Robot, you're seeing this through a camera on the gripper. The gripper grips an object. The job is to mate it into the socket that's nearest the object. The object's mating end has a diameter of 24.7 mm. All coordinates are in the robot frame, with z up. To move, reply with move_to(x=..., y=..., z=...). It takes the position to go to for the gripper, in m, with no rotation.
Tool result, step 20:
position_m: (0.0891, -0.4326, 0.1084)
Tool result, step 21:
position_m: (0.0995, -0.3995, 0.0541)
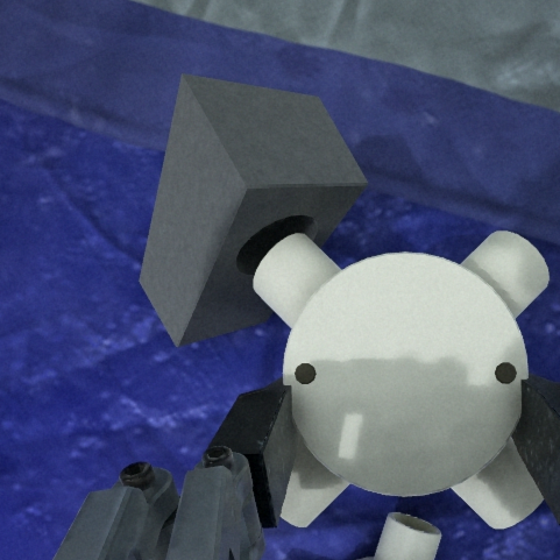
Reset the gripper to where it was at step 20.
move_to(x=0.0891, y=-0.4326, z=0.1084)
